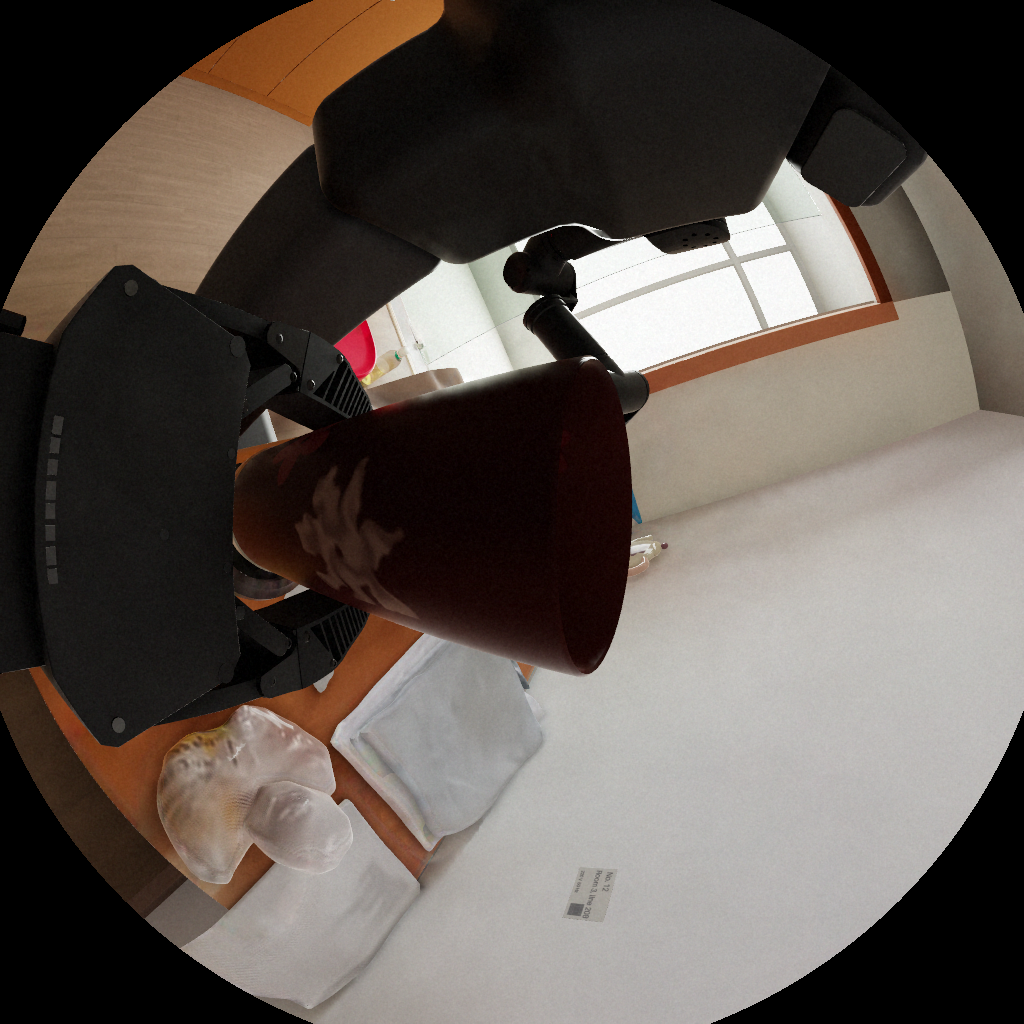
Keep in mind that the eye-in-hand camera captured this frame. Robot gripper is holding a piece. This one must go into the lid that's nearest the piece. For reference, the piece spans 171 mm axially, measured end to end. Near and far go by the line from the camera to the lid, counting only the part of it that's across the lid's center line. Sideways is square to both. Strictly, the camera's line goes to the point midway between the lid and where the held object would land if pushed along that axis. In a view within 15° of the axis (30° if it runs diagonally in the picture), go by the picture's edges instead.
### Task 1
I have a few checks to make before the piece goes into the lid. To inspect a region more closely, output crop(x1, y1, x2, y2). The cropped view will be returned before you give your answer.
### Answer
crop(110, 0, 740, 630)
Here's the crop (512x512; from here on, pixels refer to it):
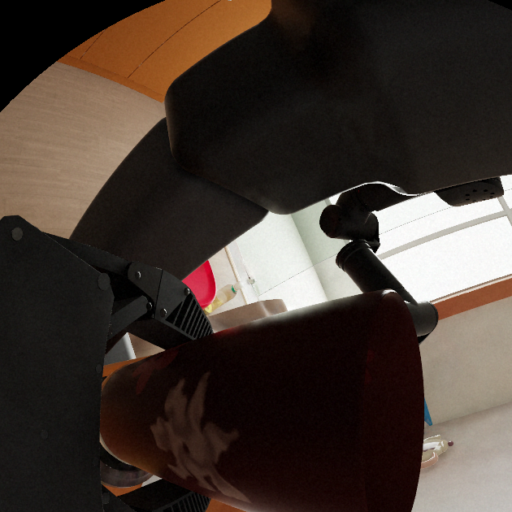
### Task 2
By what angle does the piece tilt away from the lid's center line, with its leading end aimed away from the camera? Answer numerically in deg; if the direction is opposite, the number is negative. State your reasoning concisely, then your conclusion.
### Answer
Leading end at (134,413)
50 mm back along its center line: (175,414)
If it were straight, that would be at (175,388)
The difference has a component of 9.7 px toward the camera
At about 1.38 px/mm, that's 9.7 / 1.38 = 7.0 mm
Its tail end leans asin(7.0 / 50) = 8° that way, so its leading end points away from the camera
Answer: 8
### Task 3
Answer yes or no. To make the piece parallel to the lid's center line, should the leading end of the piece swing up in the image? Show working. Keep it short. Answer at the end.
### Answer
Leading end at (134,413)
50 mm back along its center line: (175,414)
If it were straight, that would be at (175,388)
The difference has a component of 23.0 px down in the image
At about 1.81 px/mm, that's 23.0 / 1.81 = 12.7 mm
Its tail end leans asin(12.7 / 50) = 15° that way, so its leading end points up in the image
Answer: No
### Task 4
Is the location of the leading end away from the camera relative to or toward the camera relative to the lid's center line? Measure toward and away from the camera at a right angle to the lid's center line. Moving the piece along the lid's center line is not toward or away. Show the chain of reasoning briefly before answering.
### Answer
Leading end at (134,413), lid at (125,426)
Gap along the axis ≈ 38.9 mm
Pushed straight in, it lands at (113,428)
Its miss has a component of 11.4 px toward the camera
Scale that way ≈ 1.09 px/mm
Offset = 11.4 / 1.09 = 10.5 mm
Answer: Toward
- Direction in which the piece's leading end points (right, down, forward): [-0.89, -0.02, 0.45]
